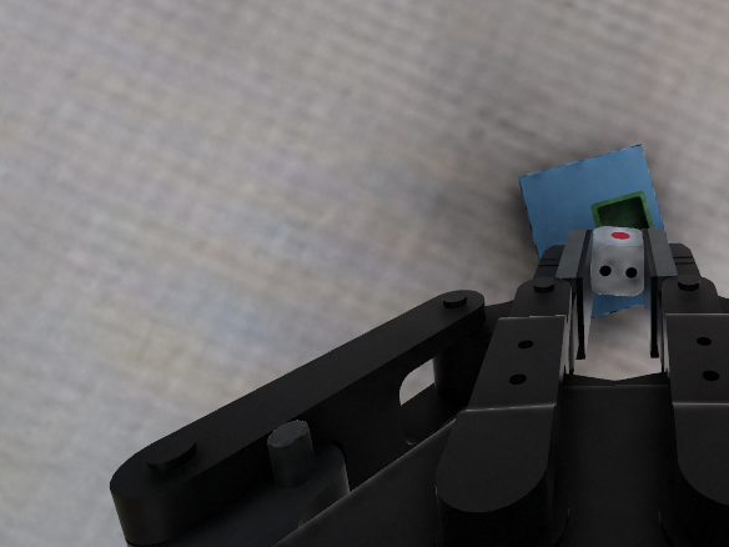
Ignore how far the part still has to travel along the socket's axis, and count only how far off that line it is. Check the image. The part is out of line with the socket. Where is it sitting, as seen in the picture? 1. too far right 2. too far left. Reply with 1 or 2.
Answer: 2
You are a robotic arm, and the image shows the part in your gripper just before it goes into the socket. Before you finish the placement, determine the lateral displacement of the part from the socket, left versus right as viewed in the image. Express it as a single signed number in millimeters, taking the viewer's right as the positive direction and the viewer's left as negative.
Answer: -2 mm
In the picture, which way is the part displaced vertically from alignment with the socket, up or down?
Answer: Down
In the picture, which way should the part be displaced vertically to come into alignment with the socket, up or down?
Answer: Up
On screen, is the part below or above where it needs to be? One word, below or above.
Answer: below
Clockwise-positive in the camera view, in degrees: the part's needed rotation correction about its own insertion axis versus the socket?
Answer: -20°
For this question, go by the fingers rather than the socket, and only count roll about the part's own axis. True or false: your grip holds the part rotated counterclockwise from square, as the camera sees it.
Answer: False
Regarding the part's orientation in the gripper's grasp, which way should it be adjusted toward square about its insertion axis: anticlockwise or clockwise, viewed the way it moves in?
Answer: Anticlockwise
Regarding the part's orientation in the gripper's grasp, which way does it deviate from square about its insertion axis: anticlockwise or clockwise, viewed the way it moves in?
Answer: Clockwise
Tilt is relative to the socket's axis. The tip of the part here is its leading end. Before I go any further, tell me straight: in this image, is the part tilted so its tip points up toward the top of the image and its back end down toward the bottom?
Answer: Yes
